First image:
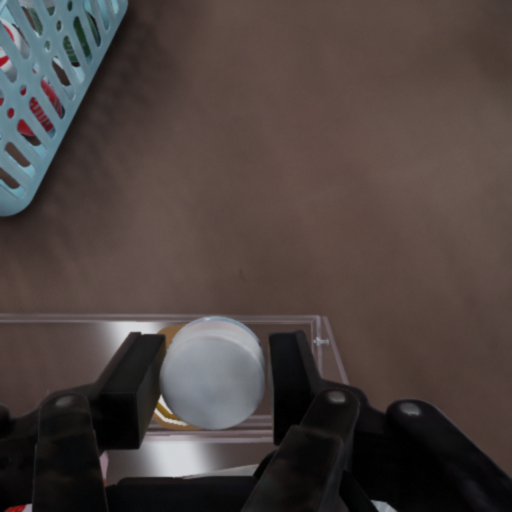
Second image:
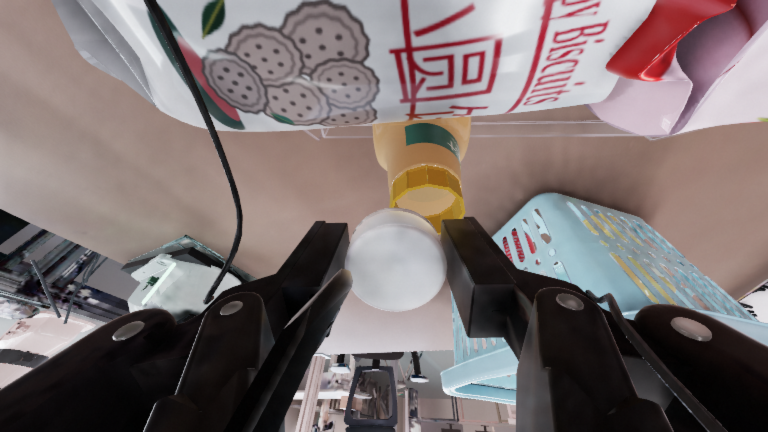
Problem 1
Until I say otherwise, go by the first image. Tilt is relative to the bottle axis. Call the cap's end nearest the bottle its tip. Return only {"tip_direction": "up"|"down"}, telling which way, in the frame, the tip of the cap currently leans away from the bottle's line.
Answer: {"tip_direction": "up"}
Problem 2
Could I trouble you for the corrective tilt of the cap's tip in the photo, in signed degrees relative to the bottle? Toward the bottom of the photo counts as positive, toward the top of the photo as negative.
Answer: +26.4°
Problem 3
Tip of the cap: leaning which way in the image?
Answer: Right
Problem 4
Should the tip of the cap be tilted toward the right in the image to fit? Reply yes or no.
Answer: no
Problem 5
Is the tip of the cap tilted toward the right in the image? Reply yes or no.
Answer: yes
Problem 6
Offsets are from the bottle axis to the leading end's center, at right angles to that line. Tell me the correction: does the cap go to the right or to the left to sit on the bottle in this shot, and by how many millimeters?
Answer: To the left, 13.6 millimeters
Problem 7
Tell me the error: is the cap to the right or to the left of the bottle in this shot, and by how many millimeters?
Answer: To the right, 13.6 millimeters
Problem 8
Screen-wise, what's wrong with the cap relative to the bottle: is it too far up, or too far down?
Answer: It's too far up on the screen.
